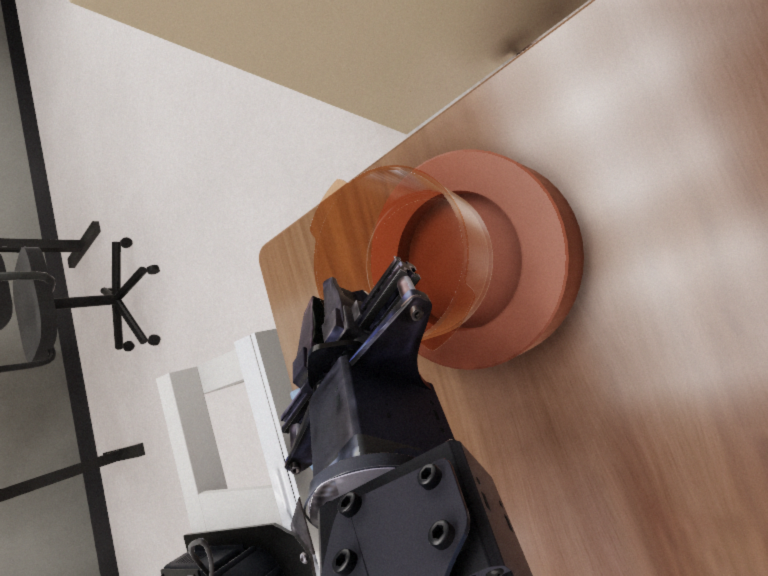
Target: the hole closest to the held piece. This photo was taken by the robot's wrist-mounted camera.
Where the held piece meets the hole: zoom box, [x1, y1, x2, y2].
[340, 140, 570, 370]
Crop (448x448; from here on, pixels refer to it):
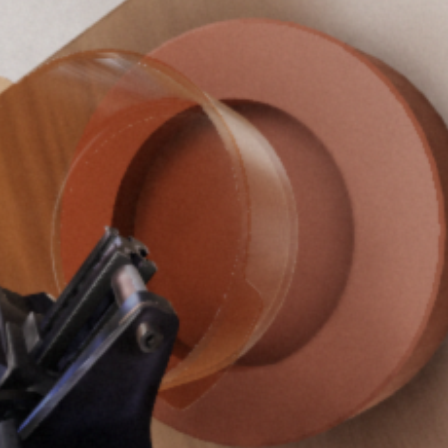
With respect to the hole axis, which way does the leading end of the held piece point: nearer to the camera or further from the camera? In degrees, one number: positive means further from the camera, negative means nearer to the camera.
5
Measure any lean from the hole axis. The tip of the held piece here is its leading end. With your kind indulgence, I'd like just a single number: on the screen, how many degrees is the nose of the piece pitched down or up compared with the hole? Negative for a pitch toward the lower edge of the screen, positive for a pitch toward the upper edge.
-4°
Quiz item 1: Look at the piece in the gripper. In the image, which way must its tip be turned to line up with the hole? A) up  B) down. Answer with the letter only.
A
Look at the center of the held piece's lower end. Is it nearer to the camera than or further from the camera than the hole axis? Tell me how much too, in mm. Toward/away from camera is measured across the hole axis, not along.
0.5 mm further
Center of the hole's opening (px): x=219, y=237
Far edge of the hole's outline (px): x=110, y=240
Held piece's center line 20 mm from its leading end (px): x=123, y=235
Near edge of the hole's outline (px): x=354, y=232
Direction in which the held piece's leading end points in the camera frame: [0.56, 0.01, 0.83]
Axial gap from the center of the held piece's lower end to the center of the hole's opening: 32.0 mm
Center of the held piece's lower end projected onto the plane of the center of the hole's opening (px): x=218, y=237
